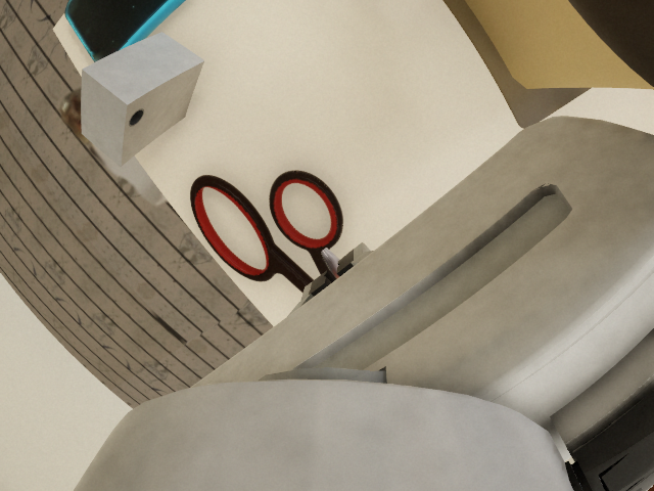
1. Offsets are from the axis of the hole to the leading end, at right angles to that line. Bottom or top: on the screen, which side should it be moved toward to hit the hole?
bottom

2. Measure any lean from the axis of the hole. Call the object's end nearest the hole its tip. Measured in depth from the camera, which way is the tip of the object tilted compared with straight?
Away from the camera

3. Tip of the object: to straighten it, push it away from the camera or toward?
Toward

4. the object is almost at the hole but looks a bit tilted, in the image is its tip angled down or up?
its tip is angled up.

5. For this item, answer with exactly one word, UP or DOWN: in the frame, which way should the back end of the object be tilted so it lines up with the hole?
UP

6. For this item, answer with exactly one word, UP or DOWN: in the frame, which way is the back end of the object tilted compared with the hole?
DOWN

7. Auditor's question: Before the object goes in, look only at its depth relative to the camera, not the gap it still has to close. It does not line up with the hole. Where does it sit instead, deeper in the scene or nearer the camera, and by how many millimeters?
Nearer the camera, 2.6 mm

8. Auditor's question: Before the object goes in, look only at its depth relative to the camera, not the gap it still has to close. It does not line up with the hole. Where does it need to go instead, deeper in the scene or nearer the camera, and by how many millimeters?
Deeper in the scene, 2.6 mm

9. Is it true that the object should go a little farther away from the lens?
Yes
